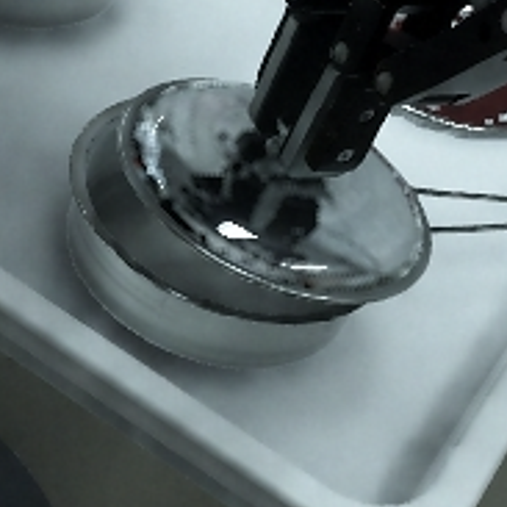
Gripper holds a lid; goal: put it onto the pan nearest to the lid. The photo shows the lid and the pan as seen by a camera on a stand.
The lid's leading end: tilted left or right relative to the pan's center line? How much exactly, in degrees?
Left, 3°
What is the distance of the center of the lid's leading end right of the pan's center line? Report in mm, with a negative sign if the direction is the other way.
+9.1
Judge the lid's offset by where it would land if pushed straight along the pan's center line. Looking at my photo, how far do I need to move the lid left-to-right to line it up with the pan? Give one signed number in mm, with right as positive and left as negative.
-9.1 mm
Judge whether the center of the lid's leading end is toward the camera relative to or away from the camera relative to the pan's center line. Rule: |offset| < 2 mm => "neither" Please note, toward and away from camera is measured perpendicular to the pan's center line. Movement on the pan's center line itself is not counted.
Toward
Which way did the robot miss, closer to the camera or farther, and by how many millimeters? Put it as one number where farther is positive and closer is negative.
-8.3 mm
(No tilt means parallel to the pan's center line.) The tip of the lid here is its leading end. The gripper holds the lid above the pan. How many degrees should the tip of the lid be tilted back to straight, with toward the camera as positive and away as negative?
-3°
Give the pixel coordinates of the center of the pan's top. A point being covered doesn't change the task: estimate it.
(235, 200)
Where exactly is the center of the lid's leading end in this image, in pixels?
(275, 188)
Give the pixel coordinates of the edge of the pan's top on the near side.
(189, 302)
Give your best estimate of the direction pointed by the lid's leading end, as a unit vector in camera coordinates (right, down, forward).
[-0.38, 0.78, 0.49]
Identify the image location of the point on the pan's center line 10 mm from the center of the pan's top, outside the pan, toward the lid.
(246, 174)
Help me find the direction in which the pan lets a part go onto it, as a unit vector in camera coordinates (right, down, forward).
[-0.32, 0.77, 0.54]
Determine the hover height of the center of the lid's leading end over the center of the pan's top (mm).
15.6 mm
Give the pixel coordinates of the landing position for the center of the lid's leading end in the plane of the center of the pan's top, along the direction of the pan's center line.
(257, 228)
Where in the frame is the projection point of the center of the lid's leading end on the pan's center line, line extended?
(252, 159)
